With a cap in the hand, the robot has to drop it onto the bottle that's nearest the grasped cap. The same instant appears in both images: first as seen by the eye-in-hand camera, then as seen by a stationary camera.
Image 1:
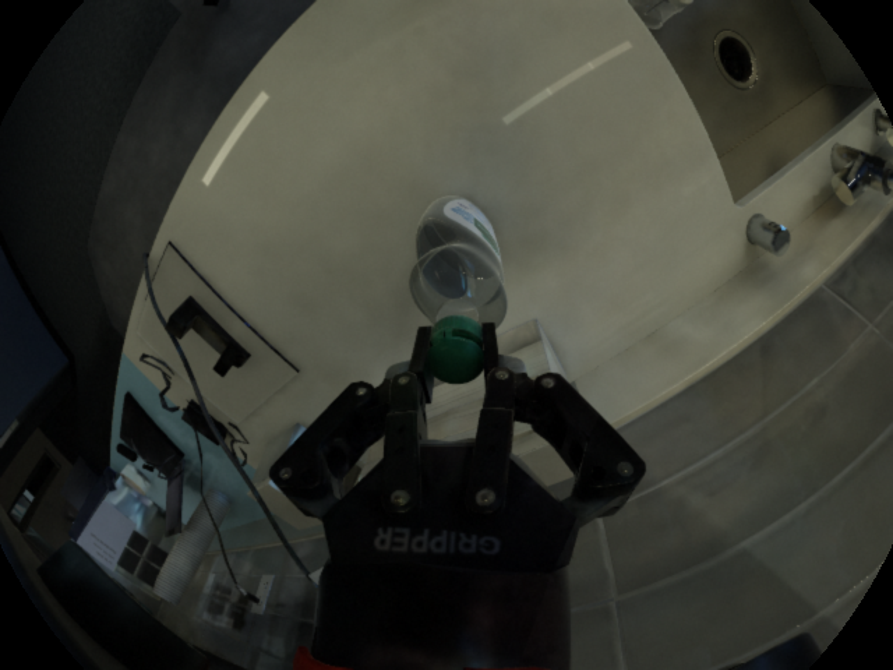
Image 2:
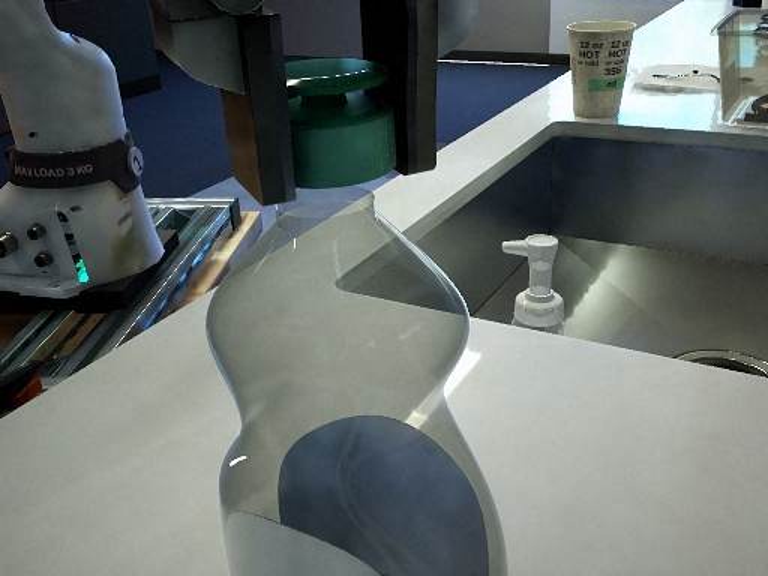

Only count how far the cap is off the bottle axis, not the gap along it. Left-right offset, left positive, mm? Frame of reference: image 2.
-1.8 mm

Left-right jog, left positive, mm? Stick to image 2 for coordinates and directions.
1.8 mm

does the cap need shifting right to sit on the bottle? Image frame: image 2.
no

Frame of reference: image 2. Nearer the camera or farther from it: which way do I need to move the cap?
Farther from it.

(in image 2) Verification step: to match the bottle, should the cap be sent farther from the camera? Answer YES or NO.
YES
